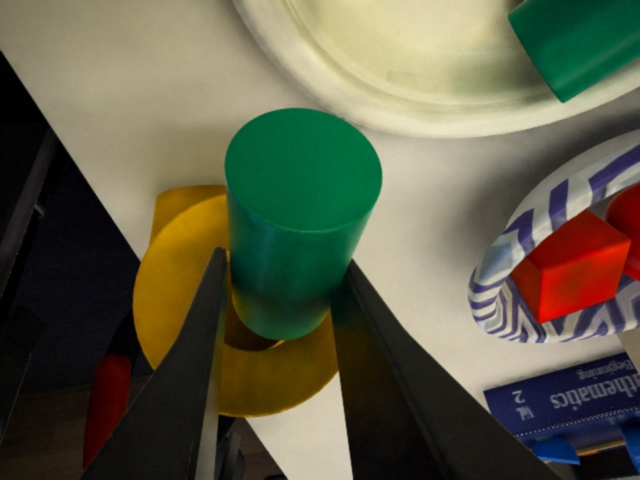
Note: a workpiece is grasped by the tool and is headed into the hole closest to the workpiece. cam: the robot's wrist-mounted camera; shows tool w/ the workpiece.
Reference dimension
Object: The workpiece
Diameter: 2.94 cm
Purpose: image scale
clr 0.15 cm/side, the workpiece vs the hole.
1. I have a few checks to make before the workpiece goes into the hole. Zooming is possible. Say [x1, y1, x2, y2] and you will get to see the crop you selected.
[130, 110, 400, 380]
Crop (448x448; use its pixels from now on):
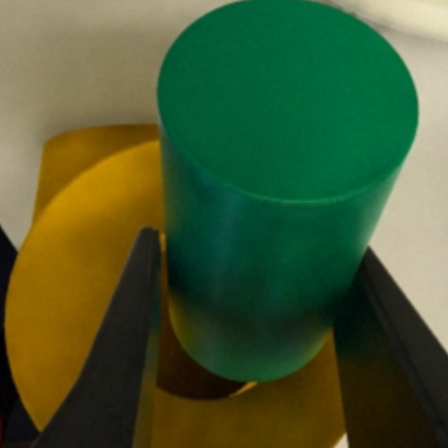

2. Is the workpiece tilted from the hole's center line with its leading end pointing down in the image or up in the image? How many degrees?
down, 12.9°

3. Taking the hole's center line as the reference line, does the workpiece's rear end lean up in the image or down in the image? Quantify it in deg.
up, 12.9°

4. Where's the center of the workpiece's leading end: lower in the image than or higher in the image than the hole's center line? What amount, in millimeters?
higher, 0.7 mm

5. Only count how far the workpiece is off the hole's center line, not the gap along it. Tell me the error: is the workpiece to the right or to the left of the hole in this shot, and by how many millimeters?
To the right, 7.5 millimeters

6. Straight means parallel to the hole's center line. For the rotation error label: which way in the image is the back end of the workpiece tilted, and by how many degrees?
Left, 7.3°

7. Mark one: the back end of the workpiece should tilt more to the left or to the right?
right

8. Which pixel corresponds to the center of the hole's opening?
(206, 309)

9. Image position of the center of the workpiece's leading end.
(252, 303)

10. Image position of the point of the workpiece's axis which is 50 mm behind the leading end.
(282, 140)

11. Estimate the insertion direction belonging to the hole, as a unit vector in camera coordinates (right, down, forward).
[-0.28, 0.28, 0.92]

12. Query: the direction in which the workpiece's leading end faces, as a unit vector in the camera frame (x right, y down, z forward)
[-0.14, 0.50, 0.86]

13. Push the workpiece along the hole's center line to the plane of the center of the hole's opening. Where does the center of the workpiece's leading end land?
(247, 307)

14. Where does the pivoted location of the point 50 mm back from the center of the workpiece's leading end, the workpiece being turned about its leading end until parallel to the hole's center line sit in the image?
(336, 228)
